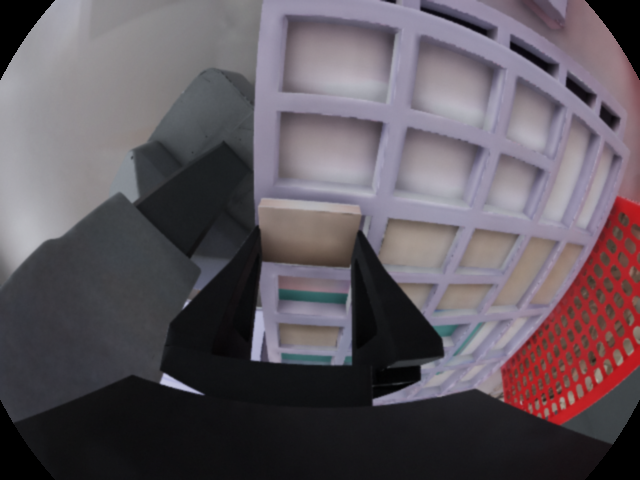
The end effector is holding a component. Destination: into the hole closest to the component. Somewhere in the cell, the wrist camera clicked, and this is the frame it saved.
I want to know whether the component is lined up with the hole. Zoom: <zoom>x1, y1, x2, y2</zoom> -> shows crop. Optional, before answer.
<zoom>200, 80, 430, 310</zoom>
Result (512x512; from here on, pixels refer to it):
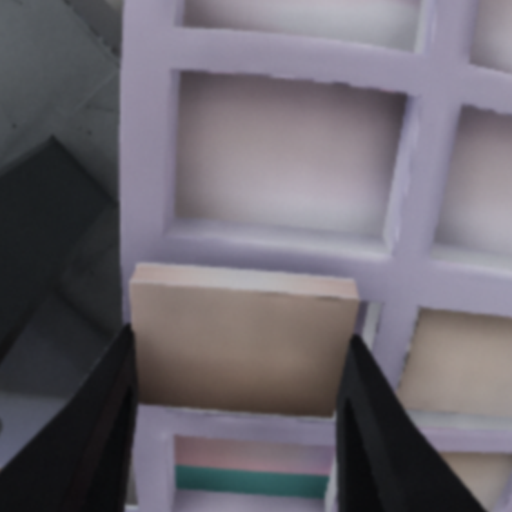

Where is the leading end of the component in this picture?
[241, 333]

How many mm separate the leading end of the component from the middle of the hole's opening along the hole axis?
3.9 mm

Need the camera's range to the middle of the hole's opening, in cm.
15.0 cm

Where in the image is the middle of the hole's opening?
[267, 360]

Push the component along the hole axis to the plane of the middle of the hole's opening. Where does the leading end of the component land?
[242, 325]

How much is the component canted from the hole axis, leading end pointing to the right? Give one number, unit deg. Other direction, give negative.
-0.2

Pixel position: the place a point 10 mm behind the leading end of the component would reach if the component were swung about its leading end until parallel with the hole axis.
[239, 354]

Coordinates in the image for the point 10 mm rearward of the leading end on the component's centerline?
[239, 356]

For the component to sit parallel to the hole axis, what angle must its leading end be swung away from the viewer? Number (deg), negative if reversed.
3.8

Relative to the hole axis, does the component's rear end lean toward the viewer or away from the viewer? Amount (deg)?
Away, 3.8°

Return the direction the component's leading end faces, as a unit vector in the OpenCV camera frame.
[0.00, -0.61, 0.79]

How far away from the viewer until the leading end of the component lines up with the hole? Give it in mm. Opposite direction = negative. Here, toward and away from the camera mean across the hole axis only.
10.7
